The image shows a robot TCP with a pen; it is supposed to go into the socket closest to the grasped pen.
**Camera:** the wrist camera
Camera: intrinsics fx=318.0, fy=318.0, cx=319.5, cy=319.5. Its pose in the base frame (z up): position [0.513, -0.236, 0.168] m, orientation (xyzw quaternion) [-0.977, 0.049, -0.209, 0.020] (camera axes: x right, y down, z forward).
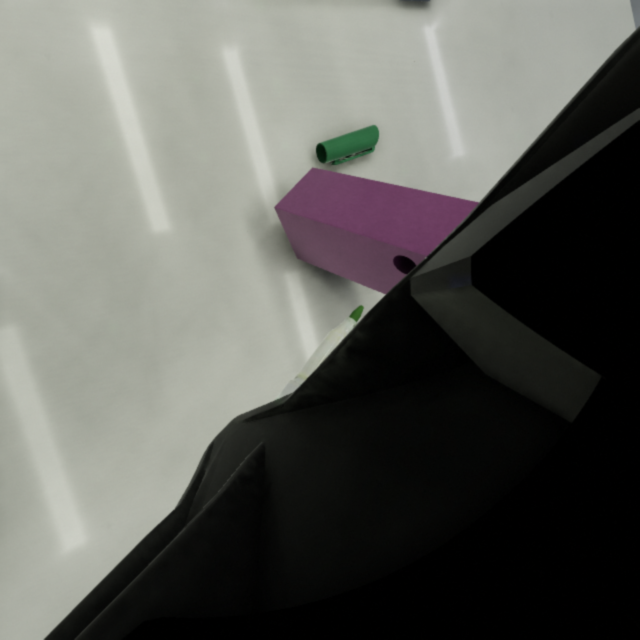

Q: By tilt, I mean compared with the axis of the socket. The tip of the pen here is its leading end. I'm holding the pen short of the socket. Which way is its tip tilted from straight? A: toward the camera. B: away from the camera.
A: B
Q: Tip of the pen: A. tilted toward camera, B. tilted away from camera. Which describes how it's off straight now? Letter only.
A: B
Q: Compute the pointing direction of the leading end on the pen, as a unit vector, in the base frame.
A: [0.73, 0.68, -0.07]
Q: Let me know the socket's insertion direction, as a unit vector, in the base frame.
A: [0.72, 0.70, 0.00]
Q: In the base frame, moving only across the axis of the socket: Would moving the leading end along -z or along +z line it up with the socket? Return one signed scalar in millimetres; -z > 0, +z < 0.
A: 3.3
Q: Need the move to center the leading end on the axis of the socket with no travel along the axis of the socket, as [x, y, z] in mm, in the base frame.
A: [4.0, -4.1, -3.3]
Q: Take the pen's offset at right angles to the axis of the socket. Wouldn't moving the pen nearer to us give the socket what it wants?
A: No
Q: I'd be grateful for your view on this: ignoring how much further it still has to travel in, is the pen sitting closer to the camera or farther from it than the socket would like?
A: closer
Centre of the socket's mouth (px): [405, 265]
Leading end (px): [362, 306]
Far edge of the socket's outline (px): [400, 271]
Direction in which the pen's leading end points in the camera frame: [0.56, -0.73, 0.38]
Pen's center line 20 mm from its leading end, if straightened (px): [330, 350]
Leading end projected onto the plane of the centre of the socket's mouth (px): [401, 252]
